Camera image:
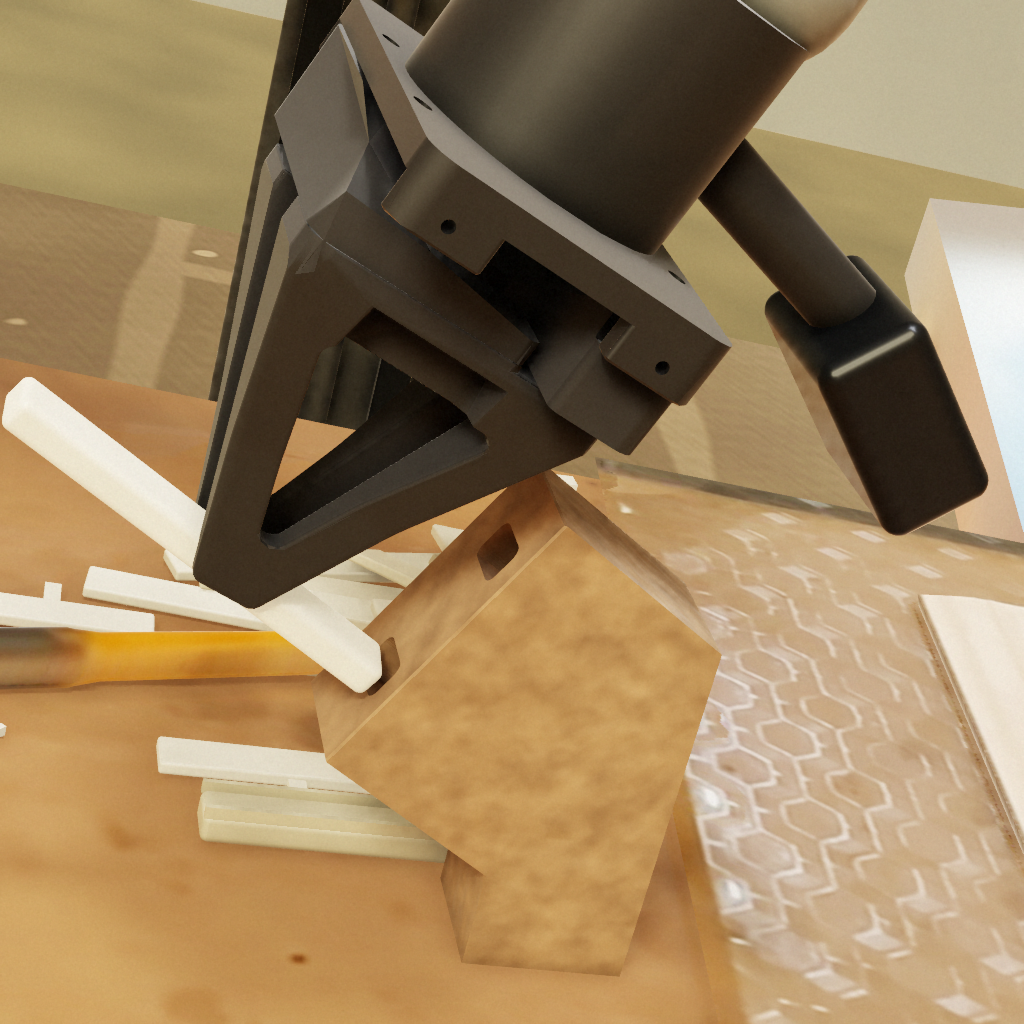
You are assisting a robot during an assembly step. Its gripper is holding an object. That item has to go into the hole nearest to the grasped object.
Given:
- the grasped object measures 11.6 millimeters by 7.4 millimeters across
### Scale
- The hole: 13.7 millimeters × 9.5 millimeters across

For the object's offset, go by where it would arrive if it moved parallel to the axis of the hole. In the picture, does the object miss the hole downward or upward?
It misses downward in the picture.
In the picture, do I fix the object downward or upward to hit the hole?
Fix it upward in the picture.
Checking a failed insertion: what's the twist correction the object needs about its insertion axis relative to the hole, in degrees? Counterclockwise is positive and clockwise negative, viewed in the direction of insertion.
6°
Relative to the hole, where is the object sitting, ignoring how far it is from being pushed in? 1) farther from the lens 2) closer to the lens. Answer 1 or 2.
2
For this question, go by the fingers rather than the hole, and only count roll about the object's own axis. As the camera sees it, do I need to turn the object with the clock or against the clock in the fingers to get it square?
against
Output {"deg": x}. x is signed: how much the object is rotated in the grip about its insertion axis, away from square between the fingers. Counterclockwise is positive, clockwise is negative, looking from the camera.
{"deg": -7}
